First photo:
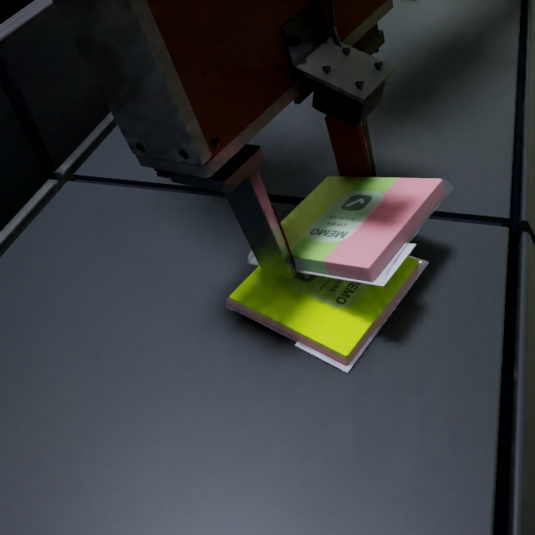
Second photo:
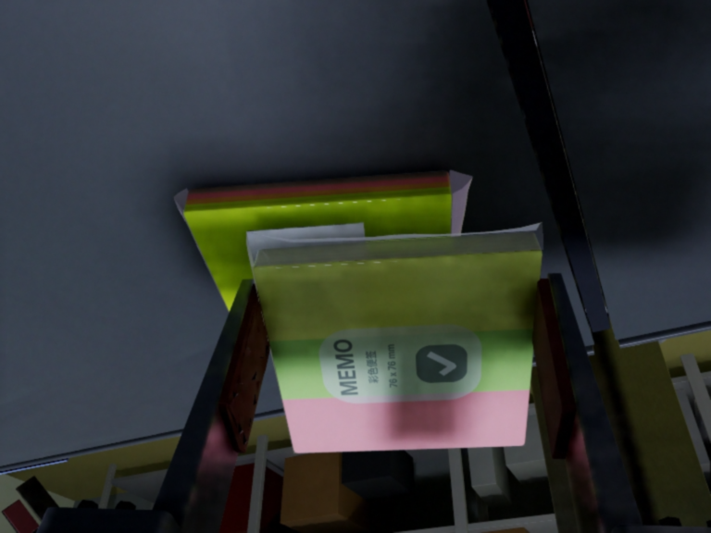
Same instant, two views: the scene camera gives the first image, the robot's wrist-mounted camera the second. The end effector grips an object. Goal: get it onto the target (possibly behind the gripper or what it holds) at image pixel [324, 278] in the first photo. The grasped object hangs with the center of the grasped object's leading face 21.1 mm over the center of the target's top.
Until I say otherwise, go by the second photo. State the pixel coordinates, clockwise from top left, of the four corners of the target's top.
[178, 212], [456, 193], [451, 340], [244, 350]

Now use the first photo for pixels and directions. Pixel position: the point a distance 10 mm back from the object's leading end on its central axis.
[344, 215]

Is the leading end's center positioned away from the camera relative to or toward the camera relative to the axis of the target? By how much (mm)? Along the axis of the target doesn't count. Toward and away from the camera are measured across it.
away, 14.6 mm

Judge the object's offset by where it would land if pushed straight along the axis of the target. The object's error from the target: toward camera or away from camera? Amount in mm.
Away from camera, 14.6 mm.

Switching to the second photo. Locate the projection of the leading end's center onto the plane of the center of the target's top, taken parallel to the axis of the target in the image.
[396, 289]

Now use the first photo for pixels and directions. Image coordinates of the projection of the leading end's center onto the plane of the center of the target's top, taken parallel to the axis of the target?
[350, 258]

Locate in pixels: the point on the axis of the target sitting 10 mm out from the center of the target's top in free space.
[323, 265]

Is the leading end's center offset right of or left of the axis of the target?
right

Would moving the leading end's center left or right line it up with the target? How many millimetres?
left, 15.4 mm

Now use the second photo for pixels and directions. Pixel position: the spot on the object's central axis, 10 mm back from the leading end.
[399, 365]

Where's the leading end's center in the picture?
[398, 343]

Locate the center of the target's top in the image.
[333, 284]

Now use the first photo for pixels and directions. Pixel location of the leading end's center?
[349, 230]

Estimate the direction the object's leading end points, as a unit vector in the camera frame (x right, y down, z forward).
[0.36, 0.78, 0.51]

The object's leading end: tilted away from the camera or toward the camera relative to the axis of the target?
toward

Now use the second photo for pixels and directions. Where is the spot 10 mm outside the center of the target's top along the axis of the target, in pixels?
[332, 309]

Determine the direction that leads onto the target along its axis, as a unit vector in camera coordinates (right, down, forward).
[0.01, -0.79, 0.61]
